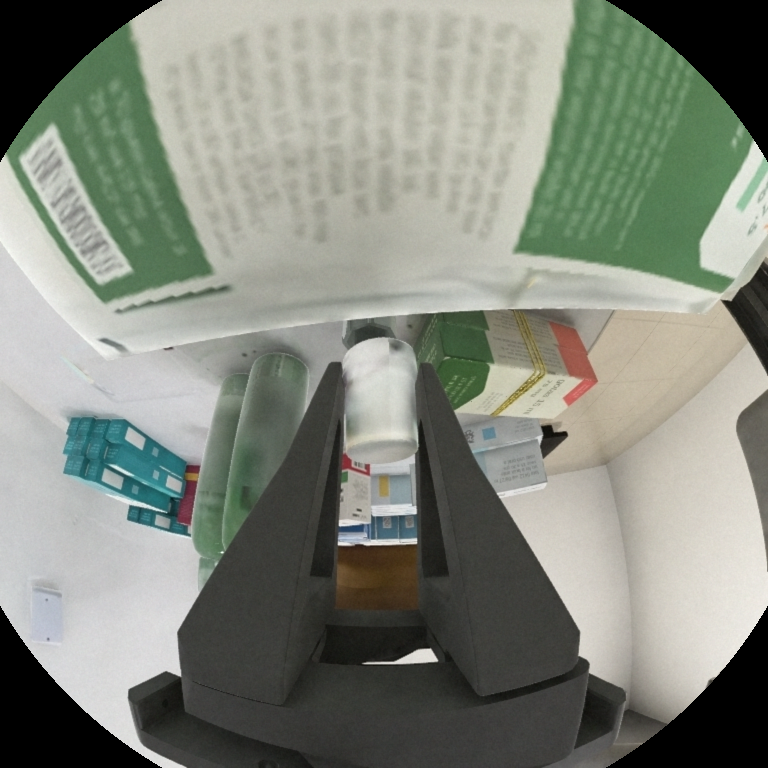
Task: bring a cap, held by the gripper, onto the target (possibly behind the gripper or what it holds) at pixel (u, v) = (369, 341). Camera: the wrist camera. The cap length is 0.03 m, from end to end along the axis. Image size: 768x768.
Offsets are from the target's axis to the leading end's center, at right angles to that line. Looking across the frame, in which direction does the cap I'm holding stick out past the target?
To the right.
